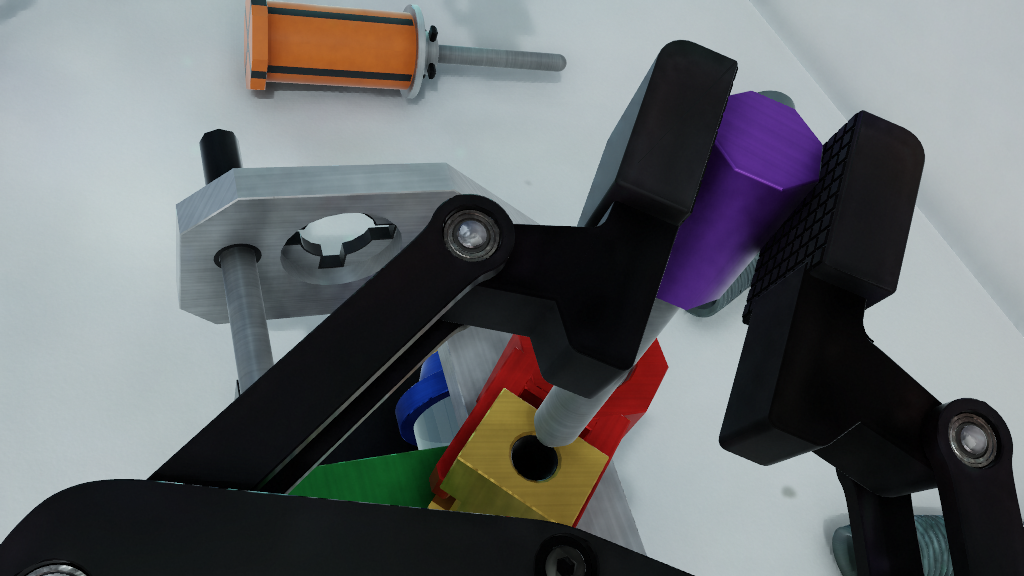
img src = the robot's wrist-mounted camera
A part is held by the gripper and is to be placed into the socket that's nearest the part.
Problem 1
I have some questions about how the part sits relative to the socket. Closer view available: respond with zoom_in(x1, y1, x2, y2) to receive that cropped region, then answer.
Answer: zoom_in(450, 340, 640, 530)
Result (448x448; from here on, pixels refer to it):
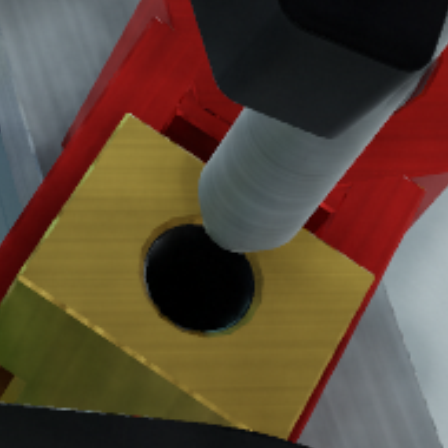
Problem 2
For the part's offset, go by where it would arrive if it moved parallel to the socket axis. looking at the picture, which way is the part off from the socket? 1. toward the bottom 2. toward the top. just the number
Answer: 1
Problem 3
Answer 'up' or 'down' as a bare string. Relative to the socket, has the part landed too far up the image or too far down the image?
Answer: down
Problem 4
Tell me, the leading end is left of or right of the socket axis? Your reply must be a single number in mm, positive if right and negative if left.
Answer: -2.1
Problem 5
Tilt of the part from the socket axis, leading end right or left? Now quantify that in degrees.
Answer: right, 1 degree
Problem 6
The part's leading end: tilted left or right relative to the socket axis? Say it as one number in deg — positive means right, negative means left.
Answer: +1
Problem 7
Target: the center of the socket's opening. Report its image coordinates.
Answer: (200, 276)
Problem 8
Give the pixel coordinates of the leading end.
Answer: (235, 220)
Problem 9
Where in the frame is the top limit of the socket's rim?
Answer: (200, 224)
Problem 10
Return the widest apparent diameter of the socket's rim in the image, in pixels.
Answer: 114 px
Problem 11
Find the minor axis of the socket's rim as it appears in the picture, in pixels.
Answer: 97 px
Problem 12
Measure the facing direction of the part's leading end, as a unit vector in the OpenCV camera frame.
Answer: [-0.27, 0.53, 0.80]
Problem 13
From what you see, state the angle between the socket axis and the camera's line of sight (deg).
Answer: 30 degrees
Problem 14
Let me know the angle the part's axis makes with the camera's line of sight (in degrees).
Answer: 30 degrees
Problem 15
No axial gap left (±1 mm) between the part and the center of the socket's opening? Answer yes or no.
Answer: no
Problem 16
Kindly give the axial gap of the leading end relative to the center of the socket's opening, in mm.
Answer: 14.8 mm
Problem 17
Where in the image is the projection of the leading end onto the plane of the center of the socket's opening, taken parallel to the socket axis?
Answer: (175, 302)
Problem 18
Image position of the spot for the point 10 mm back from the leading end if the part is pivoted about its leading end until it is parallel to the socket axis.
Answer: (281, 158)
